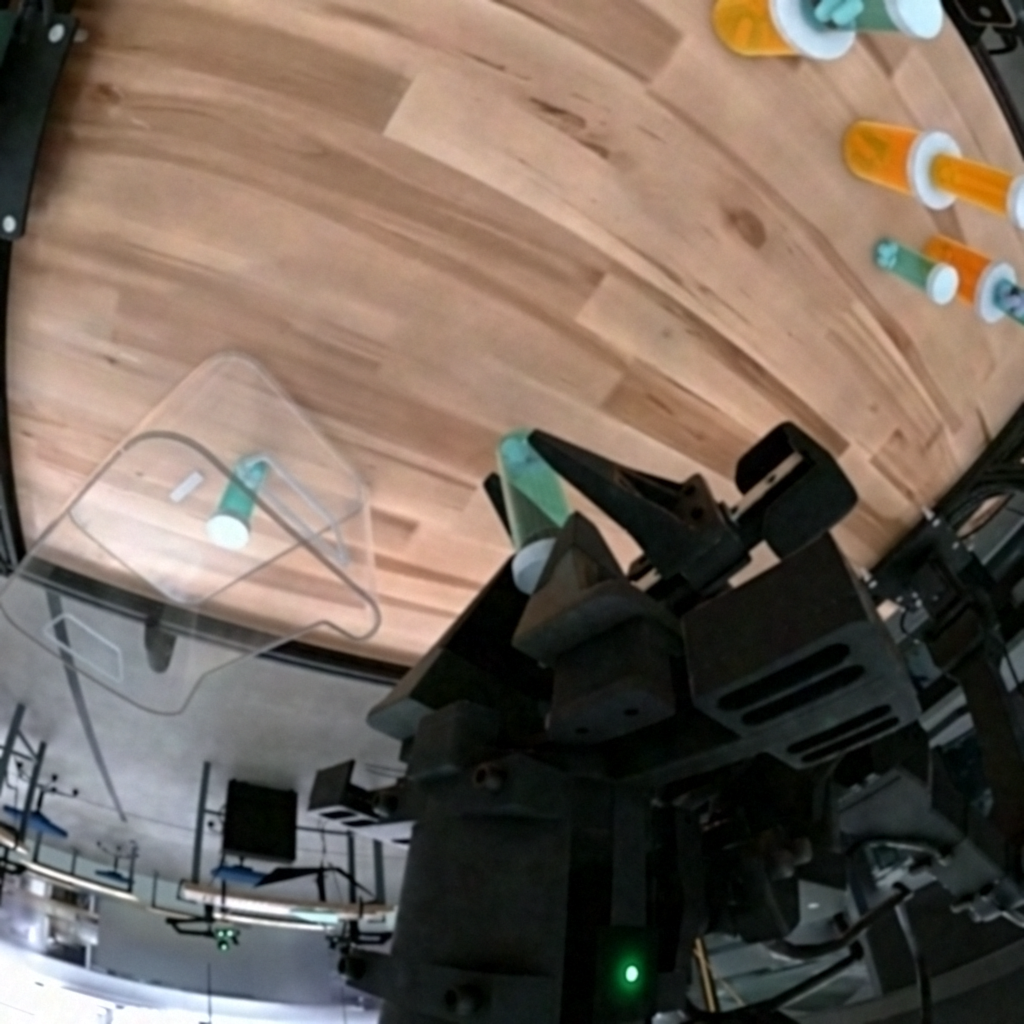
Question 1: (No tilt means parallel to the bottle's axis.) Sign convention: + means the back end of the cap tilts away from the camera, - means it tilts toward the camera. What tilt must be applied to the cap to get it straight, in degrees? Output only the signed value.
-7.9
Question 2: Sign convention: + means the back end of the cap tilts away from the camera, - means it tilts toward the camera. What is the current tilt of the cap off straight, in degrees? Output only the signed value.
+7.9
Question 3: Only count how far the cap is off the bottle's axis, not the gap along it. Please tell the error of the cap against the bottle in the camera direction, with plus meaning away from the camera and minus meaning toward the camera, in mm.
+2.5 mm
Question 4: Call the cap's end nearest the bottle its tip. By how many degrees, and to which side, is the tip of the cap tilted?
3.9° to the right
